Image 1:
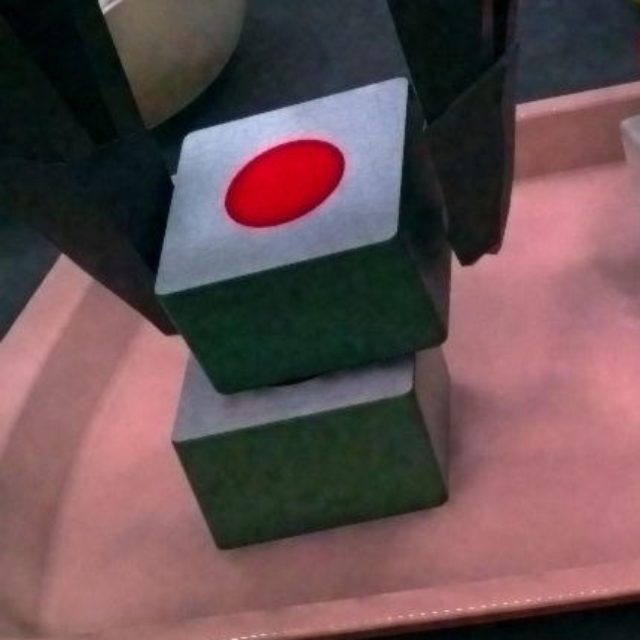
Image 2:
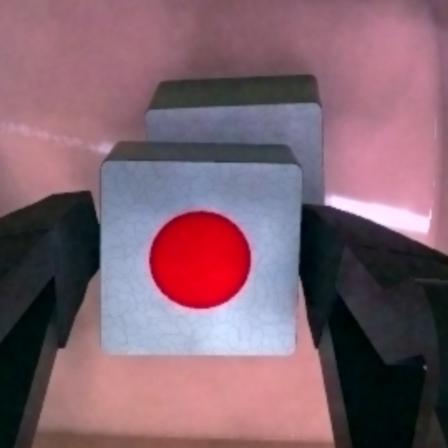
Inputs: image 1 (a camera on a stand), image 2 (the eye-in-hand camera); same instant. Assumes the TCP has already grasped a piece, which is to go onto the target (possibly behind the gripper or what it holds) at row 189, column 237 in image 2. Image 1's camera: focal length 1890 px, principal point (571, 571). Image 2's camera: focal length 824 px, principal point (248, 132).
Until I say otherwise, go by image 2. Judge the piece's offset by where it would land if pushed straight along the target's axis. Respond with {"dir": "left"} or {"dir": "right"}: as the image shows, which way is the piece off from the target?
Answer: {"dir": "left"}

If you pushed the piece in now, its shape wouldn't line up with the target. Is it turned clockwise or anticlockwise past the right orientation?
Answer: It's turned clockwise past it.

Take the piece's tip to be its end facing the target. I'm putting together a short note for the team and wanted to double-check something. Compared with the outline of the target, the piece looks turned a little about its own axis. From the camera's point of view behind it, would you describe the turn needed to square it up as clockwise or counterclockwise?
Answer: Counterclockwise

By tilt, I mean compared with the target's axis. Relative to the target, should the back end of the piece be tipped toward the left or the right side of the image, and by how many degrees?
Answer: Toward the left side, 3 degrees

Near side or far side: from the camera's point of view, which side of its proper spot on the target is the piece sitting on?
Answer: Far side

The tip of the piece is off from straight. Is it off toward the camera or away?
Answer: away
